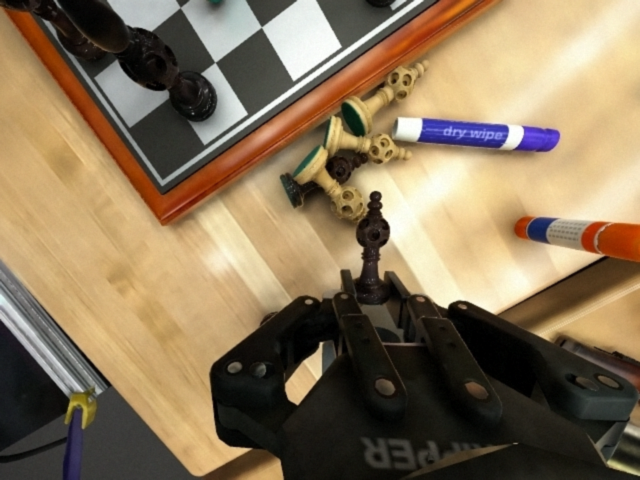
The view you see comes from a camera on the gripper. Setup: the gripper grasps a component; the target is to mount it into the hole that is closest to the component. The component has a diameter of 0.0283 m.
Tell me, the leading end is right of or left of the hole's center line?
left

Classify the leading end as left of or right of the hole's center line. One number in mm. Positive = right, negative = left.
-7

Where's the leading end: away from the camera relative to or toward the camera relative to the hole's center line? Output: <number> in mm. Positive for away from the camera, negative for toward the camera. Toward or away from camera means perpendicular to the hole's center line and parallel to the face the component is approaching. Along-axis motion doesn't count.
6

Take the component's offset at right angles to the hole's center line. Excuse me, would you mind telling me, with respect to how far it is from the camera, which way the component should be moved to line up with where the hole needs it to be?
Nearer the camera

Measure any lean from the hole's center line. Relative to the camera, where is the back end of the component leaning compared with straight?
Toward the camera

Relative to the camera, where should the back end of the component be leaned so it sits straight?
Away from the camera

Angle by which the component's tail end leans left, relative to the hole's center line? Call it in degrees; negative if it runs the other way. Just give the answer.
-1

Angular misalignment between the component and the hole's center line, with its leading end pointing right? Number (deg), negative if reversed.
-1

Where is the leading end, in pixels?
(368, 295)

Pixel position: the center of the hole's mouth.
(377, 338)

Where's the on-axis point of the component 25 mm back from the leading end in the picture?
(370, 260)

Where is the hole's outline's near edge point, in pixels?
(377, 352)

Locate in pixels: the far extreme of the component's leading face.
(369, 287)

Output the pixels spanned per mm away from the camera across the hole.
0.9

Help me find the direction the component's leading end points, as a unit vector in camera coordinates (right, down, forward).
[-0.01, 0.98, 0.21]

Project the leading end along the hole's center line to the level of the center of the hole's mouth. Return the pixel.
(366, 331)

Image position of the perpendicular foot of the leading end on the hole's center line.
(379, 300)
